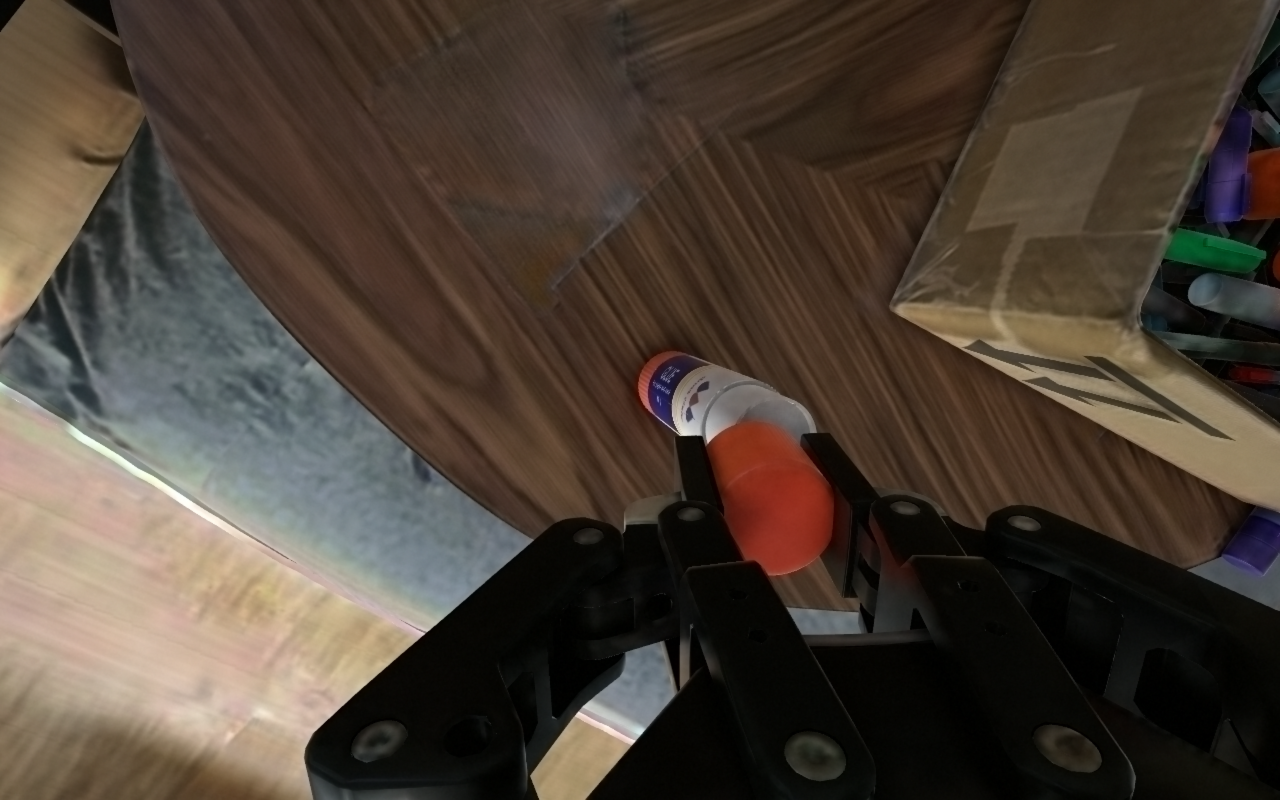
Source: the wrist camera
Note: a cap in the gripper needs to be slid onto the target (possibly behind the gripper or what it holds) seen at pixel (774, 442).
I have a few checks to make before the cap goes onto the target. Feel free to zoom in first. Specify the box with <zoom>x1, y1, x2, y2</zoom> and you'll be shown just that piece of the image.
<zoom>610, 300, 900, 590</zoom>
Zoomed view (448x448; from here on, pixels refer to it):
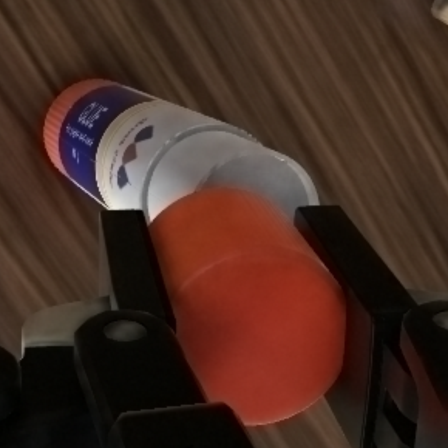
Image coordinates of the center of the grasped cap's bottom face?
[217, 268]
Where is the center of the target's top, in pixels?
[253, 220]
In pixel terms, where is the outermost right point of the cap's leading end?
[302, 268]
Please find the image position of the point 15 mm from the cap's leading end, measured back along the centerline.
[239, 308]
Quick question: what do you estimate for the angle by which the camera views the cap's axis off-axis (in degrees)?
25.2°
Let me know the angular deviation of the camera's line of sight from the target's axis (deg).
27.5°
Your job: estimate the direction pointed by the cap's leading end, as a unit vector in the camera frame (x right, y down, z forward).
[-0.05, -0.28, 0.96]
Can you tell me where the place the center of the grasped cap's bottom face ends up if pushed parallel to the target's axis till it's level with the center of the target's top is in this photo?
[200, 255]
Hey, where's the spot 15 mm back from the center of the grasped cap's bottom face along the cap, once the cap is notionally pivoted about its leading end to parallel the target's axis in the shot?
[257, 297]
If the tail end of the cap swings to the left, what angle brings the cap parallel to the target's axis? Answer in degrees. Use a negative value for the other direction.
-9.9
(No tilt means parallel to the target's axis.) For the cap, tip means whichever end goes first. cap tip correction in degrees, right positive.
-9.9
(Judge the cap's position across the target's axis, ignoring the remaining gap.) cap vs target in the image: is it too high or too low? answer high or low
low
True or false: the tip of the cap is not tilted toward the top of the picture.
False
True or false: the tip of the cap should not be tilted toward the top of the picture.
True
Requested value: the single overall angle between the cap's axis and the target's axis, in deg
11.7°
